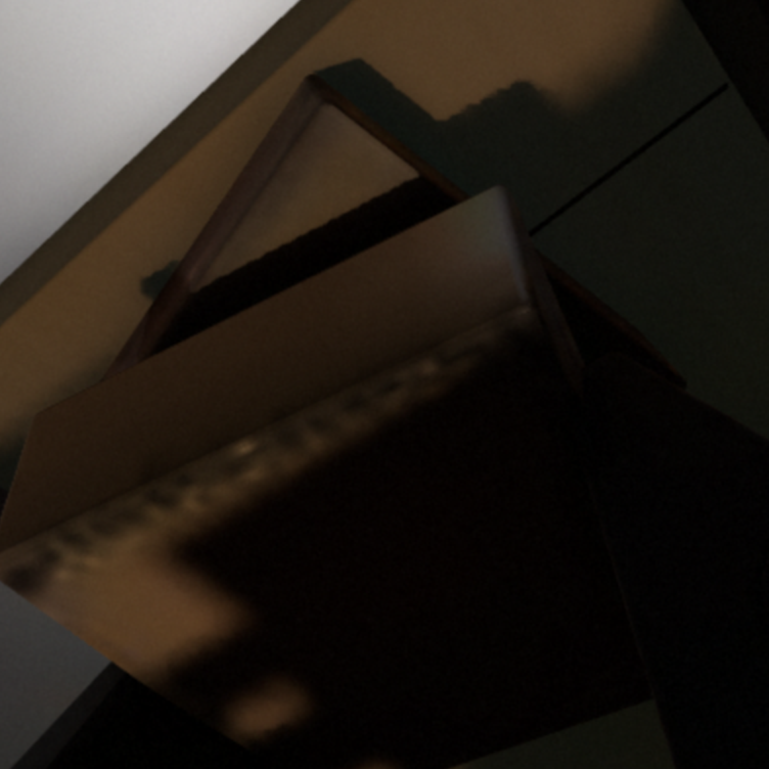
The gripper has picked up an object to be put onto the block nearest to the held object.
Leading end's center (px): (387, 481)
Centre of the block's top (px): (389, 419)
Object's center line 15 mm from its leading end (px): (389, 594)
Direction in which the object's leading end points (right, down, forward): [-0.11, -0.61, 0.78]
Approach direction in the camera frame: [-0.08, -0.59, 0.80]
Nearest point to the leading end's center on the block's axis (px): (387, 471)

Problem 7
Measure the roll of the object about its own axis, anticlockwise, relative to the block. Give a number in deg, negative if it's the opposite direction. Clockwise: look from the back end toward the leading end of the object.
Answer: -26

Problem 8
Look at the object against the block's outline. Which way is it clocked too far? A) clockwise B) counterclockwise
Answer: A

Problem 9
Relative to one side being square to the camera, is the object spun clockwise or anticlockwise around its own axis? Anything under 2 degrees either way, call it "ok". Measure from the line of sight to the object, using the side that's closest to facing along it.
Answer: Anticlockwise

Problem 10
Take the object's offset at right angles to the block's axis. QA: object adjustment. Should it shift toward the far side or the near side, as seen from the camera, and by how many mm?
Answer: Near side, 1.3 mm

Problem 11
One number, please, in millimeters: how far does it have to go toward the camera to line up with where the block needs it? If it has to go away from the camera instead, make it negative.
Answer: +1.3 mm

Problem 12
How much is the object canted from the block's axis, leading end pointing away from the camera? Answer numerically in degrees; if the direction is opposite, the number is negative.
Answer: -2

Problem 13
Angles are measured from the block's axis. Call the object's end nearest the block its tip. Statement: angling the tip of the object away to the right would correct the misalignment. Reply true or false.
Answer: true

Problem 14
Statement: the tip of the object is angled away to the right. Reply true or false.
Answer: false

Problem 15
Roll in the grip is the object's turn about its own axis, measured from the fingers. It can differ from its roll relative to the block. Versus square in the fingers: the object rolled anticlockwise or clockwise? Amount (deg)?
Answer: Clockwise, 10 degrees
